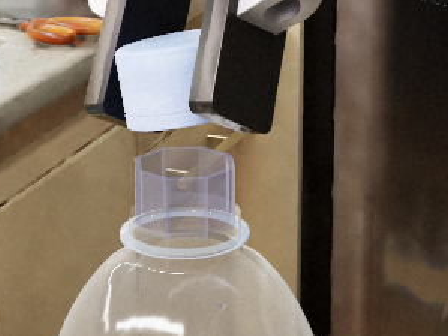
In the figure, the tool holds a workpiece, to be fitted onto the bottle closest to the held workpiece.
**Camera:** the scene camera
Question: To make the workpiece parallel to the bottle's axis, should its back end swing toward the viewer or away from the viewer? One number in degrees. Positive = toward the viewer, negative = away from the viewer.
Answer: 8

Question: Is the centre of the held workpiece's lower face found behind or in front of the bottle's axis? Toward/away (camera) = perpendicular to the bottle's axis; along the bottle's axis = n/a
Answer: Behind

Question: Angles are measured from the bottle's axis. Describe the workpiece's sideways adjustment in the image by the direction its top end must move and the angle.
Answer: Right, 10°

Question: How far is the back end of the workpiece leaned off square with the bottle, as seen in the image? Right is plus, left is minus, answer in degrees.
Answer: -10°

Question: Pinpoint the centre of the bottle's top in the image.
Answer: (184, 162)

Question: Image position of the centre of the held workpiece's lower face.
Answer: (190, 115)

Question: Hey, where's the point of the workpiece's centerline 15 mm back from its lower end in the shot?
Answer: (178, 53)

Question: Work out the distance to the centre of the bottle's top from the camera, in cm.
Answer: 34.8 cm

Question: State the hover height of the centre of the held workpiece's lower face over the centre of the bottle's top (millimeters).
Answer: 9.7 mm

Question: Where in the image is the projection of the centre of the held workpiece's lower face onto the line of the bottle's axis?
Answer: (184, 122)

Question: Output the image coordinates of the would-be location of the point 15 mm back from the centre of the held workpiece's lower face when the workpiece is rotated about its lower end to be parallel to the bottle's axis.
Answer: (190, 54)

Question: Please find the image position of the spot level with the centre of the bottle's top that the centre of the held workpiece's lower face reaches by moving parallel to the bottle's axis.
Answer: (191, 154)
